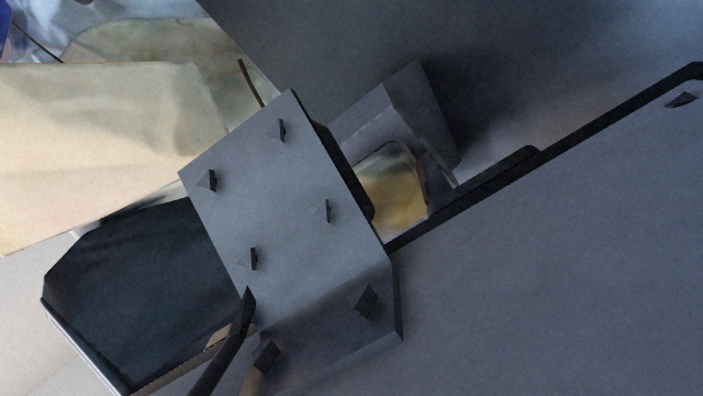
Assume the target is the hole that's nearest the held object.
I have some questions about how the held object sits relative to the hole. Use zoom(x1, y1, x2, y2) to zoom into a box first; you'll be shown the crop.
zoom(300, 90, 490, 280)
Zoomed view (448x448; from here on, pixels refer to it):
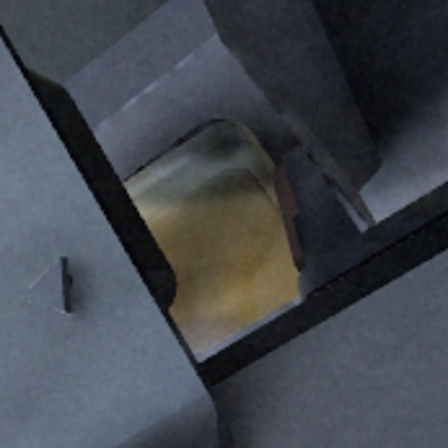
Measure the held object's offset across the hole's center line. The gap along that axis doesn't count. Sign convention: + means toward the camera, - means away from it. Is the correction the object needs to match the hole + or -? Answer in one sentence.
The correction is -.
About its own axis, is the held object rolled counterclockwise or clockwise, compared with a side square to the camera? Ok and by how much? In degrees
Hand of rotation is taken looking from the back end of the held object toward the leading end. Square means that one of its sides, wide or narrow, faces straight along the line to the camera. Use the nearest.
19° counterclockwise
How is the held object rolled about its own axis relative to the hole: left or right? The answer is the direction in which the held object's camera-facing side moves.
Right
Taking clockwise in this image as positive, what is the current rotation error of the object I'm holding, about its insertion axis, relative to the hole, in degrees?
+4°
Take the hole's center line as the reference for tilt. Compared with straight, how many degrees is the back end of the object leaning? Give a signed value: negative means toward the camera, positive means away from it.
-3°
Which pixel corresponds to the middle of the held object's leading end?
(205, 226)
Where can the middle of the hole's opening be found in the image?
(199, 228)
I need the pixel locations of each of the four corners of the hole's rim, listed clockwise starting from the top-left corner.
(67, 221), (221, 106), (327, 234), (181, 333)
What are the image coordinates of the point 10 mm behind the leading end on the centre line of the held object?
(212, 254)
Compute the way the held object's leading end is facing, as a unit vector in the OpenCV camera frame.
[-0.06, -0.51, 0.86]
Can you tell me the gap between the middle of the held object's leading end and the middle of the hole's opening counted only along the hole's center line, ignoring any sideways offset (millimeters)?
3
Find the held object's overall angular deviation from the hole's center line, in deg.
3
